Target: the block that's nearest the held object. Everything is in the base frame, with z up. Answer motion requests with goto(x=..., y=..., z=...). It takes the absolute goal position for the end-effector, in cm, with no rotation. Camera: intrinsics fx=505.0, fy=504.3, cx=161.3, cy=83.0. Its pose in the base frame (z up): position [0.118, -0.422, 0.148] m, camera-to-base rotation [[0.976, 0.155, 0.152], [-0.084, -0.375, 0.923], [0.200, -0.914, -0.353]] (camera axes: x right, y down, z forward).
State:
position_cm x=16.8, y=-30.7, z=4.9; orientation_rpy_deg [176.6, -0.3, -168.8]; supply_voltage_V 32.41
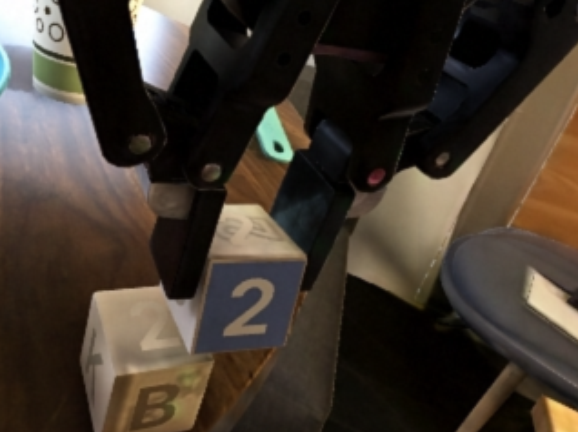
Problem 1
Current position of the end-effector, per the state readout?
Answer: x=16.8, y=-30.7, z=4.9
